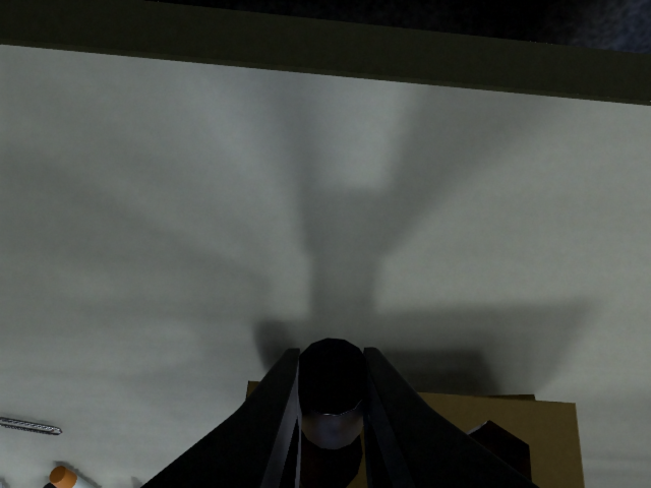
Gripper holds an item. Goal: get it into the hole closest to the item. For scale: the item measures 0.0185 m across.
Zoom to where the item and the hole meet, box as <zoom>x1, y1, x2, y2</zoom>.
<zoom>240, 278, 450, 488</zoom>
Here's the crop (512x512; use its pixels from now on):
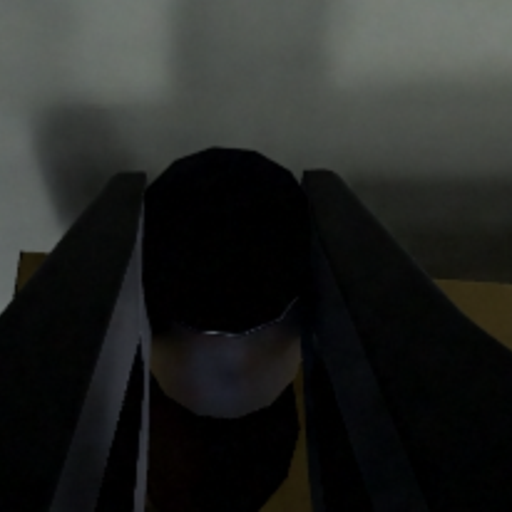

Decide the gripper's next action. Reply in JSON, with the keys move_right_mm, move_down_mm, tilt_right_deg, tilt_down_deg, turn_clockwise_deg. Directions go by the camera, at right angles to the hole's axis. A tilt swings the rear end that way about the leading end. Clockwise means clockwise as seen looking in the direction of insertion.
{"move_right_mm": -3.3, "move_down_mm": 9.0, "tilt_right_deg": -6, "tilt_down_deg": 2, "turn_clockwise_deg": 0}
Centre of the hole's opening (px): (196, 420)
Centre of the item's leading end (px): (223, 332)
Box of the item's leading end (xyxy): [142, 251, 305, 419]
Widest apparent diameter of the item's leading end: 170 px
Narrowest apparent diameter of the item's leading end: 161 px
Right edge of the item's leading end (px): (306, 333)
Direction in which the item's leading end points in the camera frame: [0.01, 0.47, 0.88]
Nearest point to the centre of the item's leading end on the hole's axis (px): (194, 418)
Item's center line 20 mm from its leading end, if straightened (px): (201, 303)
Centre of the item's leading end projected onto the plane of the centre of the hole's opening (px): (225, 335)
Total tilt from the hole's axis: 6.8 degrees
